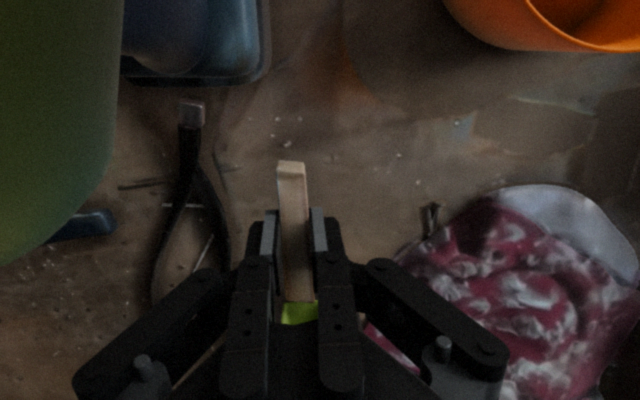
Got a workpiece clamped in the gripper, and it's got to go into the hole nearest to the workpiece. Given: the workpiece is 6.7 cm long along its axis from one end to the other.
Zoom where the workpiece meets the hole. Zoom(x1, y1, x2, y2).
zoom(190, 140, 440, 390)
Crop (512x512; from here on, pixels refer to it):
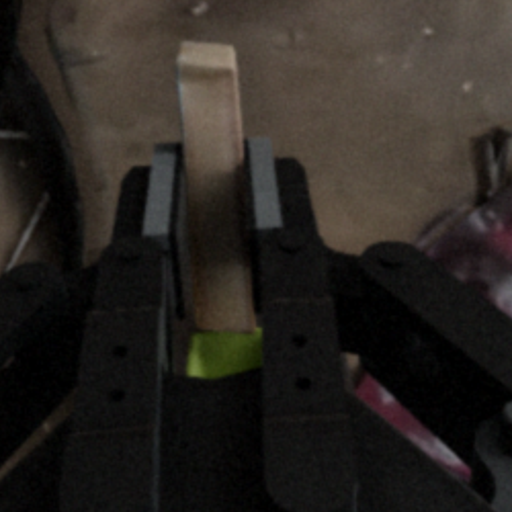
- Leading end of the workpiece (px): (227, 316)
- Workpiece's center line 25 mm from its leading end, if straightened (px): (210, 223)
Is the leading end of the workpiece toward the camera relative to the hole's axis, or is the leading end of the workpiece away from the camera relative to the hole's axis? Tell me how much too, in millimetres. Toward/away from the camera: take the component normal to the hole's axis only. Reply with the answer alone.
11 mm away
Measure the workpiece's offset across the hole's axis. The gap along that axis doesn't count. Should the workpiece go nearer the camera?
Yes
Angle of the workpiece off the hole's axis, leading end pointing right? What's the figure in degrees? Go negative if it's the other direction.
-6
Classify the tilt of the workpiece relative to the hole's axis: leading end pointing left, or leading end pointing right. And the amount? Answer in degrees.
6° left
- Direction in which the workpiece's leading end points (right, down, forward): [0.04, 0.95, 0.32]
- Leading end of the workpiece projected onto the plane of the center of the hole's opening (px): (230, 335)
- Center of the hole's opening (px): (232, 358)
